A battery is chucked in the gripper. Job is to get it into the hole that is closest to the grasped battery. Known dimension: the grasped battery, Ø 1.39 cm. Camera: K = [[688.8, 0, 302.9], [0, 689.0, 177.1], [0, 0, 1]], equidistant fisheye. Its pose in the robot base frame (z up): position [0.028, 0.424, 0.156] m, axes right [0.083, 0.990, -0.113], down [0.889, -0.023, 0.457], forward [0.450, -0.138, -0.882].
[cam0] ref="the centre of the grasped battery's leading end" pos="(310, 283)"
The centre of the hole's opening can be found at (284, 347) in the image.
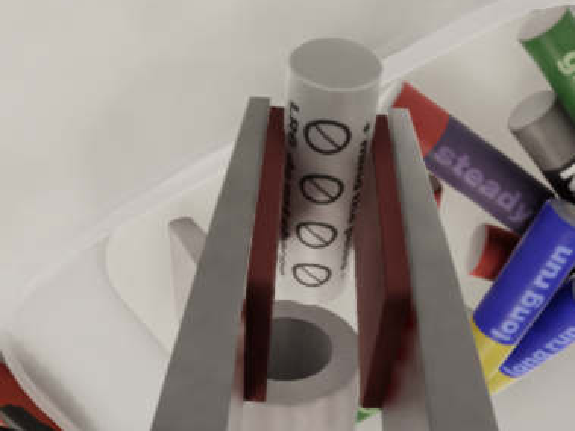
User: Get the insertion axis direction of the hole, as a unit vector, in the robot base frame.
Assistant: [0.99, -0.11, 0.00]
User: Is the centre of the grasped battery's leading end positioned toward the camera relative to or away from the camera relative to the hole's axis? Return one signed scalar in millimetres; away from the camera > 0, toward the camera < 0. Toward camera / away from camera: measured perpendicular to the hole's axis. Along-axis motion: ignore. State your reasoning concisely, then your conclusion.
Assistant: Leading end at (310, 283), hole at (284, 347)
Gap along the axis ≈ 16.4 mm
Pushed straight in, it lands at (307, 347)
Its miss has a component of 1.3 px away from the camera
Scale that way ≈ 3.21 px/mm
Offset = 1.3 / 3.21 = 0.4 mm
=> +0.4
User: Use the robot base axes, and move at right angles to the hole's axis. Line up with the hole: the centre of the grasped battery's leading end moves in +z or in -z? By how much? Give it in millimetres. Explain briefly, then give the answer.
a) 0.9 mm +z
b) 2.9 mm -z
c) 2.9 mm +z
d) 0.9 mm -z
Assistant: Move right ≈ -4.7 mm, along [0.11, 0.99, -0.10]
Move away from the camera ≈ -0.4 mm, along [-0.01, -0.10, -1.00]
z: -4.7 × -0.1 + -0.4 × -1.0 = 0.9 mm
=> a
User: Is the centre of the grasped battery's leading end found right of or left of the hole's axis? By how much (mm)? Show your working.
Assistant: Leading end at (310, 283), hole at (284, 347)
Gap along the axis ≈ 16.4 mm
Pushed straight in, it lands at (307, 347)
Its miss has a component of 23.0 px right
Scale that way ≈ 4.87 px/mm
Offset = 23.0 / 4.87 = 4.7 mm
=> right, 4.7 mm
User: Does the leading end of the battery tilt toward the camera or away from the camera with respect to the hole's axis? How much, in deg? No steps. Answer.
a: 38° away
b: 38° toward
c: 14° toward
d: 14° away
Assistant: d
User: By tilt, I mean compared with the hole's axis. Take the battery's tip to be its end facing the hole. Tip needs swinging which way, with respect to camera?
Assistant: Toward the camera.
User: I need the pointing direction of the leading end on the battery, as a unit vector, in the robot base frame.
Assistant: [0.95, -0.17, -0.24]
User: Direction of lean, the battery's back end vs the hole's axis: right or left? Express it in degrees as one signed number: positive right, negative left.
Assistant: +2
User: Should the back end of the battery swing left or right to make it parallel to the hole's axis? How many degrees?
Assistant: left, 2°
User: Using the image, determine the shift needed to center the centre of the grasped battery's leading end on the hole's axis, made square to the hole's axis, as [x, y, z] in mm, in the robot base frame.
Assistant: [-0.5, -4.6, 0.9]
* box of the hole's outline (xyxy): [236, 317, 332, 381]
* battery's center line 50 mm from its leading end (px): (336, 60)
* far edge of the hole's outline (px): (286, 317)
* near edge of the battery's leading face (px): (309, 309)
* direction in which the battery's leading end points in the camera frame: [-0.07, 0.74, 0.67]
